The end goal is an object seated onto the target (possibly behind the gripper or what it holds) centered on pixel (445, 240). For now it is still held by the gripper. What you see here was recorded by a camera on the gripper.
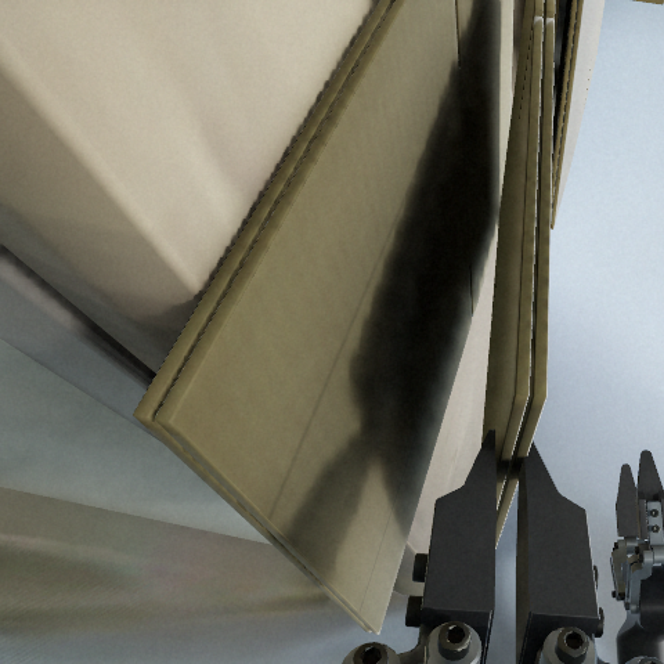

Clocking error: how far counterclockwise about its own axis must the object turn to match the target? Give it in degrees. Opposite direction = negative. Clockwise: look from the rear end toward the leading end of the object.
0

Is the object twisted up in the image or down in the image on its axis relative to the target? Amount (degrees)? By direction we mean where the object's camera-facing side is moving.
0°

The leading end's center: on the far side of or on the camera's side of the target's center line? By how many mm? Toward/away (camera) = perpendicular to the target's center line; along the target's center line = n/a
Can't tell exactly from this view: probably between 11 mm to the camera's side and 1 mm to the far side. I'd look again from closer, or from another side.

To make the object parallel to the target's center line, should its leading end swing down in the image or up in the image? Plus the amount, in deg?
4° up

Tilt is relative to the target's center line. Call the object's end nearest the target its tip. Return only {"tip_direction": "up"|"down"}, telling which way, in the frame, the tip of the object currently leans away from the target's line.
{"tip_direction": "down"}

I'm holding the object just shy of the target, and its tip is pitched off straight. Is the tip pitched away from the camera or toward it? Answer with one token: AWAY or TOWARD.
TOWARD

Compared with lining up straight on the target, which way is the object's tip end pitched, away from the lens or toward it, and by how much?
Toward the lens, 9°
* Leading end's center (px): (502, 258)
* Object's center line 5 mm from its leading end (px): (514, 259)
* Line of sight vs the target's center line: 77°
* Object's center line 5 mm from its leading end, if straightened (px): (514, 260)
